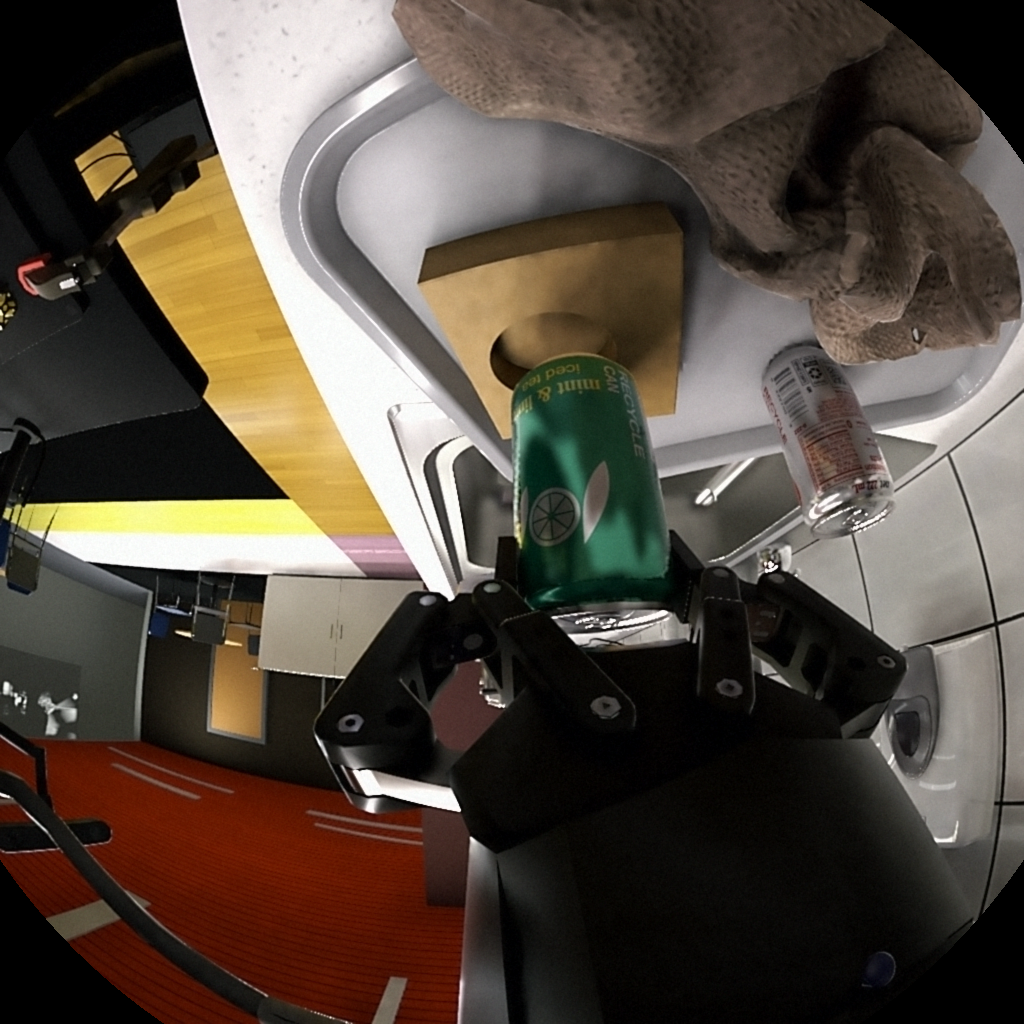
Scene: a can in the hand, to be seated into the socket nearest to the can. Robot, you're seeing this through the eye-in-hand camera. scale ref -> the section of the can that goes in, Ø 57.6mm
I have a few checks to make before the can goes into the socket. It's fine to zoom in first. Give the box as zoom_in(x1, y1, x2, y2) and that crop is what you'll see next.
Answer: zoom_in(240, 180, 760, 700)
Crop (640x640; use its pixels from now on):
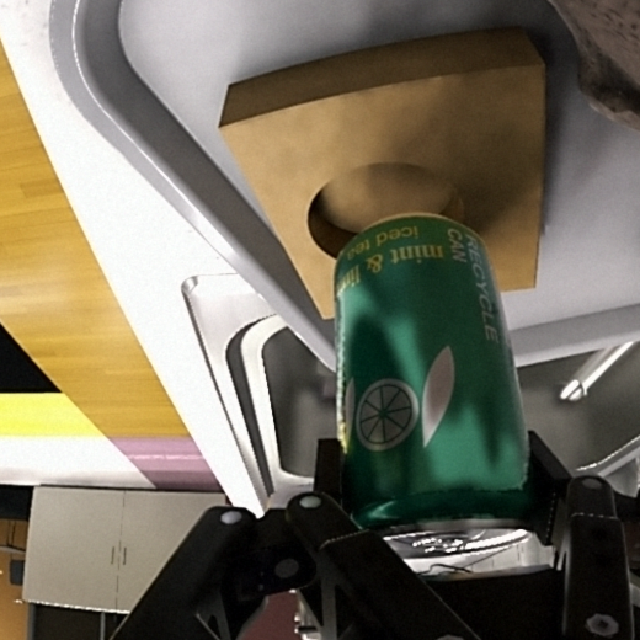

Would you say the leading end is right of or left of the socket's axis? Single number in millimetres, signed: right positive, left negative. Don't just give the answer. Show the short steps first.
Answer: Leading end at (410, 254), socket at (386, 221)
Gap along the axis ≈ 14.2 mm
Pushed straight in, it lands at (406, 227)
Its miss has a component of 20.1 px right
Scale that way ≈ 2.61 px/mm
Offset = 20.1 / 2.61 = 7.7 mm
=> 7.7

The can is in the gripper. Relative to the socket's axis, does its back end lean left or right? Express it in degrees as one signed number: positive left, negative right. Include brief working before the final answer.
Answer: Leading end at (410, 254)
50 mm back along its center line: (426, 374)
If it were straight, that would be at (424, 374)
The difference has a component of 1.3 px right
At about 3.1 px/mm, that's 1.3 / 3.1 = 0.4 mm
Its back end leans asin(0.4 / 50) = 0° that way
=> 0

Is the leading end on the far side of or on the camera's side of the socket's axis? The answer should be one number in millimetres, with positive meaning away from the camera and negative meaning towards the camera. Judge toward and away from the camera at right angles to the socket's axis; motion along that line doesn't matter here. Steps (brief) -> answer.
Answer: Leading end at (410, 254), socket at (386, 221)
Gap along the axis ≈ 14.2 mm
Pushed straight in, it lands at (406, 227)
Its miss has a component of 7.8 px away from the camera
Scale that way ≈ 1.76 px/mm
Offset = 7.8 / 1.76 = 4.4 mm
=> 4.4

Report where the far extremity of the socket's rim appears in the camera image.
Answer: (392, 269)

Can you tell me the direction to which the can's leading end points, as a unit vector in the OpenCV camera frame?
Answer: [-0.03, -0.92, 0.40]
